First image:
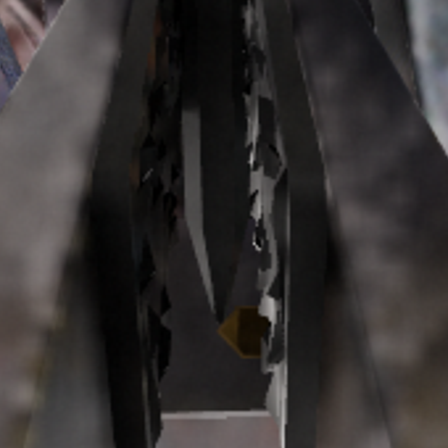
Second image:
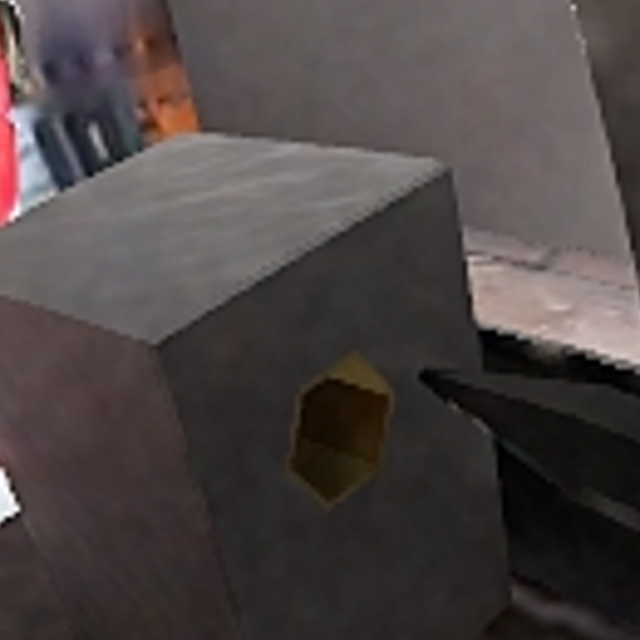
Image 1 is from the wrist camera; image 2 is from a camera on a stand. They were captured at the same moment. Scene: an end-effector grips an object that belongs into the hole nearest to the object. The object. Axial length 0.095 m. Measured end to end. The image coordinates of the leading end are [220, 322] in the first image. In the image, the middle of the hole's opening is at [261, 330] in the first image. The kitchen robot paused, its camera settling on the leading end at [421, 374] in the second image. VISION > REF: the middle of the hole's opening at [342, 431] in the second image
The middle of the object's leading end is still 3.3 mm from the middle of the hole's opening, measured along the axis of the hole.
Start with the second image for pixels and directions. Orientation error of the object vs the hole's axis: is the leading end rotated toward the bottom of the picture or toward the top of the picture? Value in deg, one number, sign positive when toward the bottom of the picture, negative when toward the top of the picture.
-4
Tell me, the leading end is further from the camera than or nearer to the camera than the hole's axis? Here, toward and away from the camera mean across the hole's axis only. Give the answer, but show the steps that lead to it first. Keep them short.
The second image: leading end at [421, 374], hole at [342, 431]
The first image: leading end at [220, 322], hole at [261, 330]
Let g be the gap along the axis, d the offset away from the second image's camera, and s the offset downward in the second image
s ≈ -5.6 mm
In the second image it looks 3.9 mm out along the axis: 0.76 g + 0.65 d + 0.03 s = 3.9
In the first image it looks -5.1 mm across the axis (right is positive): -0.82 d + 0.57 s = -5.1
Solving: g = 3.4 mm, d = 2.3 mm
So: Further
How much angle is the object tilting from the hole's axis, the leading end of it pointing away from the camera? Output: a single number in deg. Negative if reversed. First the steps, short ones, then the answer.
Leading end at [421, 374]
10 mm back along its center line: [540, 422]
If it were straight, that would be at [536, 410]
The difference has a component of 8.0 px further from the camera
At about 8.03 px/mm, that's 8.0 / 8.03 = 1.0 mm
Its rear end leans asin(1.0 / 10) = 6° that way, so its leading end points nearer to the camera
So: -6
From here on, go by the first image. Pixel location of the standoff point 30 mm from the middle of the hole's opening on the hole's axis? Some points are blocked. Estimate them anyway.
[269, 114]
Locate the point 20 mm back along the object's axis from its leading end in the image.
[216, 168]
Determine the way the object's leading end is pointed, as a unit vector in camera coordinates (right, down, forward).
[0.02, 0.98, 0.18]
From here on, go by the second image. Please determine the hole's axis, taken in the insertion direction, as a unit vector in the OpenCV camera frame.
[-0.62, -0.33, 0.71]
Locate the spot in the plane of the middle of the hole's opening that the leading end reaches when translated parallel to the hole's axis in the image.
[386, 363]
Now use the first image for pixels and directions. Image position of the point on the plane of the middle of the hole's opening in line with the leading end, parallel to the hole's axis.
[219, 344]
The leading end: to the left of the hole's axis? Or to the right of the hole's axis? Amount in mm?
5.2 mm left
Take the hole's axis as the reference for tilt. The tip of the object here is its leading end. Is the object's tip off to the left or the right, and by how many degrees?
The right, 3°
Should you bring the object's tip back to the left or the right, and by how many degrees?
The left, 3°
